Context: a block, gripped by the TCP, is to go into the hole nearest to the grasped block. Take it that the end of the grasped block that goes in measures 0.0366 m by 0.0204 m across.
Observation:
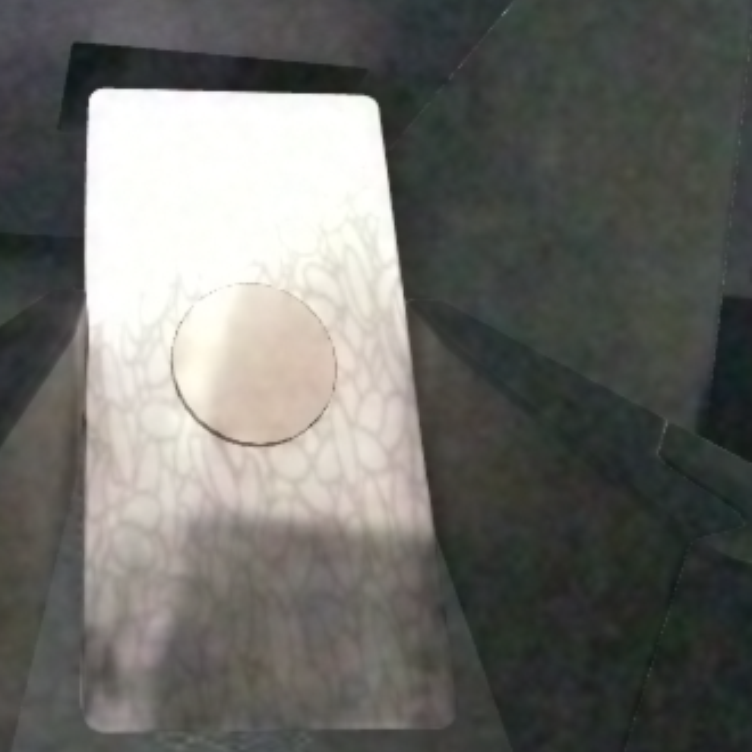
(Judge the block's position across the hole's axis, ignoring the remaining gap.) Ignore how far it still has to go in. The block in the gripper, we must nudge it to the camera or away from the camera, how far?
To the camera, 3.6 mm.

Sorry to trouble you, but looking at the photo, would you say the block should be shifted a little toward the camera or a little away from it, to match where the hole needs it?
toward

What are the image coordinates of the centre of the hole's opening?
(205, 101)

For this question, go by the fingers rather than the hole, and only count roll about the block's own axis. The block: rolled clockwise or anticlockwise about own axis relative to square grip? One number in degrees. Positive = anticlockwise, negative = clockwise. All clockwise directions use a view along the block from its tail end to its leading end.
-4

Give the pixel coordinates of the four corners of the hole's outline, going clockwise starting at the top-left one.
(72, 41), (370, 68), (314, 150), (57, 130)

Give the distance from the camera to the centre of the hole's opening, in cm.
12.5 cm

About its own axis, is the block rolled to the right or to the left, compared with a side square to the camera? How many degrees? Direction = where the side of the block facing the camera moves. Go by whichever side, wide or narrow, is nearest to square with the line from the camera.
Right, 10°

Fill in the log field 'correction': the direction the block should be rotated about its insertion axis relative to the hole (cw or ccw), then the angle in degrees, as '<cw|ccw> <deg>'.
cw 5

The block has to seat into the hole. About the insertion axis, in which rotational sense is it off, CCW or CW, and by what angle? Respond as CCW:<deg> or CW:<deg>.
CCW:5

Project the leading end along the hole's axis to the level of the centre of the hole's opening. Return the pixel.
(222, 114)

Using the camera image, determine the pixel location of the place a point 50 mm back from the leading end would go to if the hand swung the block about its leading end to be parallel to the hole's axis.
(244, 516)

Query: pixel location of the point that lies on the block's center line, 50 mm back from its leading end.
(243, 516)

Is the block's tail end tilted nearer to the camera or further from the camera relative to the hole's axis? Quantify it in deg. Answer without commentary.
0°

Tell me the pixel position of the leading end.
(223, 129)

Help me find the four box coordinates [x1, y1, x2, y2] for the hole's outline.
[57, 41, 370, 150]
